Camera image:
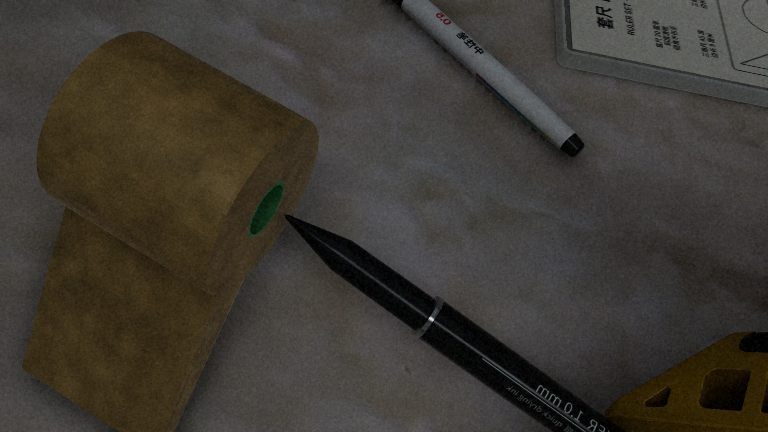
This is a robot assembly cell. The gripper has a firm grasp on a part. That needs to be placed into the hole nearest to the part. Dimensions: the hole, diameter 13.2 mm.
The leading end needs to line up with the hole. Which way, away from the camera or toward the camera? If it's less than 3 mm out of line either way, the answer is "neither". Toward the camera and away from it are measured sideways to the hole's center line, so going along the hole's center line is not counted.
neither
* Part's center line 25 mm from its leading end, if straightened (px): (377, 268)
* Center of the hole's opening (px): (266, 209)
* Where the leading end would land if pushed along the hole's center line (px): (267, 205)
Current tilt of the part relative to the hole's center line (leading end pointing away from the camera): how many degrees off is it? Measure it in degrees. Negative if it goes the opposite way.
-10
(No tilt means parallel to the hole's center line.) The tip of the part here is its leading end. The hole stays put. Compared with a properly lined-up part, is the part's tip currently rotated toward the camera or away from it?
The tip is rotated 10° toward the camera.
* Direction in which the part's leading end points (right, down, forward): [-0.81, -0.58, -0.04]
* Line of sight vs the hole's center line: 73°
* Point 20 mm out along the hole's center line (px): (340, 252)
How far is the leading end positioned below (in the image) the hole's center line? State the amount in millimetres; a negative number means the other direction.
-1
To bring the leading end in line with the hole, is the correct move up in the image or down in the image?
Down
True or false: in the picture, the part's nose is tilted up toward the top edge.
True
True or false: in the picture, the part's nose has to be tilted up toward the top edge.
False
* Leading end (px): (284, 214)
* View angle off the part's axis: 85°
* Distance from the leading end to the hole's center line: 2 mm
